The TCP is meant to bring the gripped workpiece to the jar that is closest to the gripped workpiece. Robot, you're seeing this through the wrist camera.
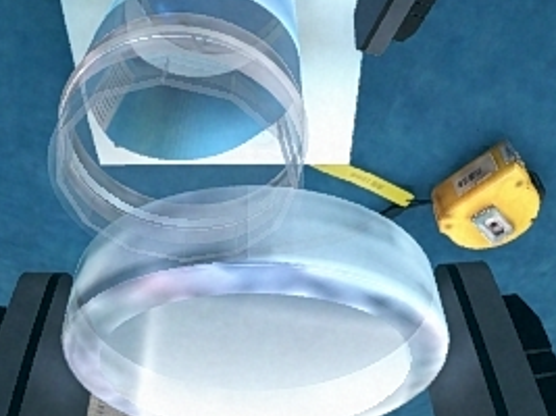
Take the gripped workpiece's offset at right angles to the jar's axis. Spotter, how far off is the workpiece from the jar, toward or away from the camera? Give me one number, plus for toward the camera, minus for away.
+4.6 mm

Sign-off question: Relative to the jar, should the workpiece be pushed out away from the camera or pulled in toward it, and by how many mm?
Out away from the camera, 4.6 mm

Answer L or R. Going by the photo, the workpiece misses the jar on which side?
R

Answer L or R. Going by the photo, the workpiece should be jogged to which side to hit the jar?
L

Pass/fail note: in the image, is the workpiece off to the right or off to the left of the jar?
Off to the right
